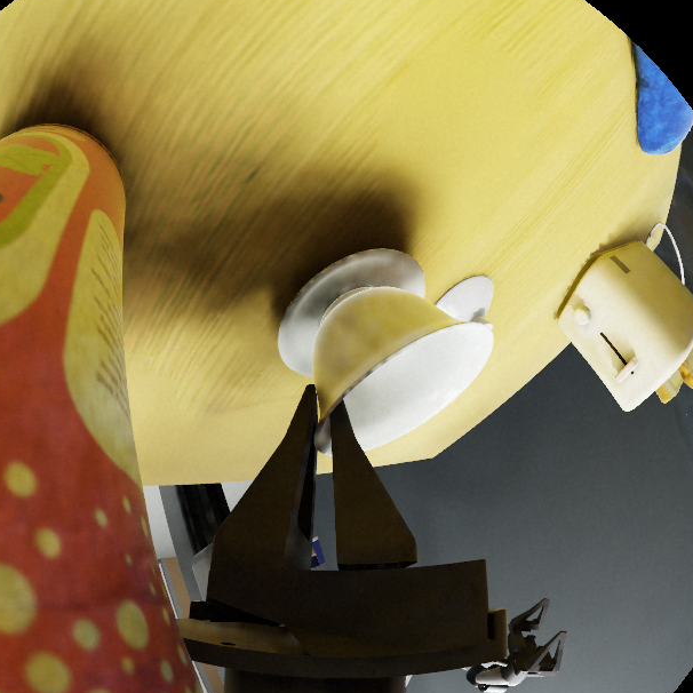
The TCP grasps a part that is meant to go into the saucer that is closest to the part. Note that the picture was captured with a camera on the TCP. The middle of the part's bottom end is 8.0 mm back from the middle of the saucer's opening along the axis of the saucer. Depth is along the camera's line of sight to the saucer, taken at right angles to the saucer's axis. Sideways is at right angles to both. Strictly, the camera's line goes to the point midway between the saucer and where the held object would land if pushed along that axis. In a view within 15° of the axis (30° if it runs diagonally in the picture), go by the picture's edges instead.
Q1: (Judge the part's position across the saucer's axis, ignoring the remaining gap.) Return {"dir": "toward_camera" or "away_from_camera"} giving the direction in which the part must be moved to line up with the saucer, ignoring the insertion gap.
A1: {"dir": "away_from_camera"}
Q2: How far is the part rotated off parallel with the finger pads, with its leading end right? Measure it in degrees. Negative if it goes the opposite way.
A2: -25
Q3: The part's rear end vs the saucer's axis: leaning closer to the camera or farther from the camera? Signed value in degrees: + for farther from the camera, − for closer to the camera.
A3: 1
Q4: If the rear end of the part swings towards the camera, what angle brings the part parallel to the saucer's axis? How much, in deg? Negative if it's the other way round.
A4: 1
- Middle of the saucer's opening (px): [358, 321]
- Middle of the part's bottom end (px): [353, 315]
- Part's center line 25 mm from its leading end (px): [379, 352]
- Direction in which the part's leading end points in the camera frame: [-0.38, -0.78, 0.50]
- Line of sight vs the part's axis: 54 degrees
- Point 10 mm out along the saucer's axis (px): [367, 334]
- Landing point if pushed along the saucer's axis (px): [345, 305]
